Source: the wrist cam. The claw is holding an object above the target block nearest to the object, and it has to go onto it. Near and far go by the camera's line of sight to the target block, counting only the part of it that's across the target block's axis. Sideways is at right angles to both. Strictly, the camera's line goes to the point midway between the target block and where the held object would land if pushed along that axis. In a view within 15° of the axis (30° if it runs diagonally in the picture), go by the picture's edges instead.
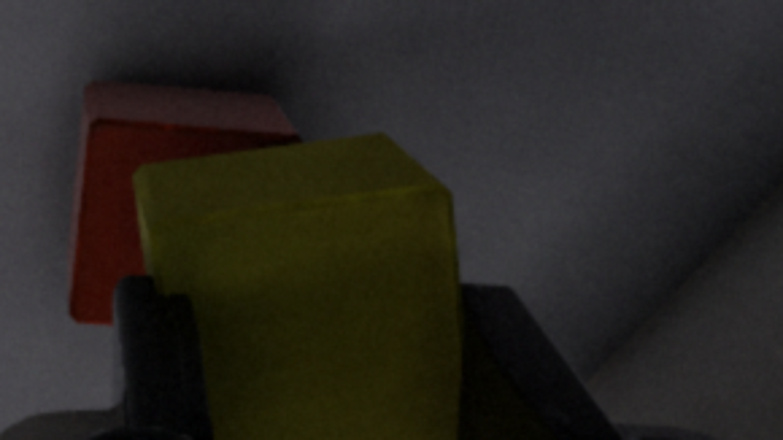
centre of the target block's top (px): [185, 231]
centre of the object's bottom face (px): [275, 271]
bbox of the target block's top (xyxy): [67, 116, 306, 342]
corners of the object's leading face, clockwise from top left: [131, 164], [392, 129], [414, 374], [162, 408]
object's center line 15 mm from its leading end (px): [295, 309]
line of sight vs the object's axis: 18°
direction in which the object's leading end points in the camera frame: [-0.03, -0.23, 0.97]
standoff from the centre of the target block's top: 31 mm
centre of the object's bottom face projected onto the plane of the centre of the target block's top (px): [244, 202]
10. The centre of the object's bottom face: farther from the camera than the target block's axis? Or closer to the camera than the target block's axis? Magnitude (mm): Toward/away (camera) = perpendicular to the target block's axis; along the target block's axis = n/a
1 mm closer
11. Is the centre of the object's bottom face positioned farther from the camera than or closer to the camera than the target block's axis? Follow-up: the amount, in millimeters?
1 mm closer
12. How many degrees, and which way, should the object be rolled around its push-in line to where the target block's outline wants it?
13° clockwise.
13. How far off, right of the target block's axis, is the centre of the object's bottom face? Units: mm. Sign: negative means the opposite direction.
9
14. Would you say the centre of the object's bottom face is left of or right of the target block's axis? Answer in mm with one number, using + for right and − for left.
9
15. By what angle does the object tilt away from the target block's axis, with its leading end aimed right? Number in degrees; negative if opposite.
-1
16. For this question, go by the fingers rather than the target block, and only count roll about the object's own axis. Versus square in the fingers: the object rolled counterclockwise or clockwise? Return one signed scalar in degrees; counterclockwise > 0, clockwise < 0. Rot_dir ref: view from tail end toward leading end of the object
9
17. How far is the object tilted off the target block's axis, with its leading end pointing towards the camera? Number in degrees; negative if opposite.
-1
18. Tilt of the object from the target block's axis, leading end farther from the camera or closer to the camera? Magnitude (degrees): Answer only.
1° farther
